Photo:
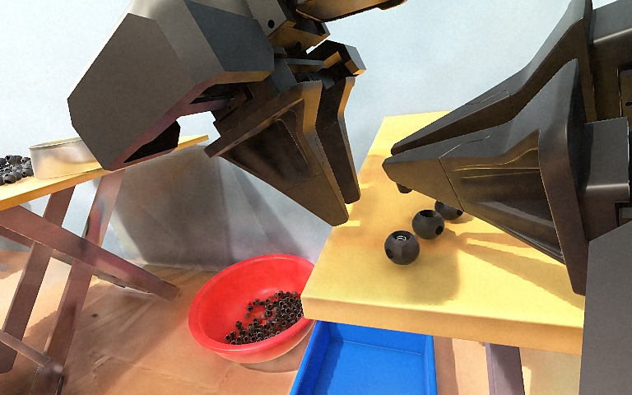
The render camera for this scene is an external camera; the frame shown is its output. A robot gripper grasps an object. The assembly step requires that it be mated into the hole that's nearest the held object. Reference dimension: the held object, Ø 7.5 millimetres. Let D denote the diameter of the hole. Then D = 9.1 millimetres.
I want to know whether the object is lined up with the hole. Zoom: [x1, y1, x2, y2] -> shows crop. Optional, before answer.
[350, 170, 450, 270]
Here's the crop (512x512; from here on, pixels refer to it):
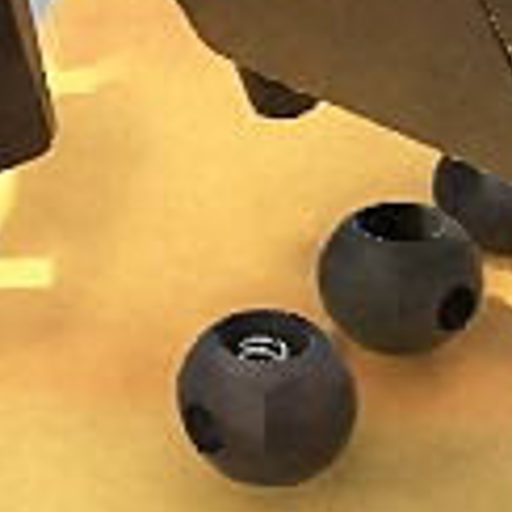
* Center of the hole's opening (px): (264, 334)
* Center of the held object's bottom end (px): (289, 94)
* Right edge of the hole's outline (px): (312, 336)
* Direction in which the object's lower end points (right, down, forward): [0.45, 0.68, 0.57]
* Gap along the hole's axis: 22.5 mm
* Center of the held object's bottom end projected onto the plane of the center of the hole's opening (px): (292, 294)
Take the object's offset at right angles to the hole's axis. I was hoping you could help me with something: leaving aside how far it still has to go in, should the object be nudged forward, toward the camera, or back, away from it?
forward
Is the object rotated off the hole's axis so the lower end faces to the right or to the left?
Right
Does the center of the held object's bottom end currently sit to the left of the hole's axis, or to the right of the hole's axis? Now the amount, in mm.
Right, 2.8 mm
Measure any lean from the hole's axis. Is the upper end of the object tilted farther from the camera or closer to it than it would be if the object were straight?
closer
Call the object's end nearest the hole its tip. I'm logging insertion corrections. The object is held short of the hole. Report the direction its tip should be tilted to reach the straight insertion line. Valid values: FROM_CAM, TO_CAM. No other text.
TO_CAM
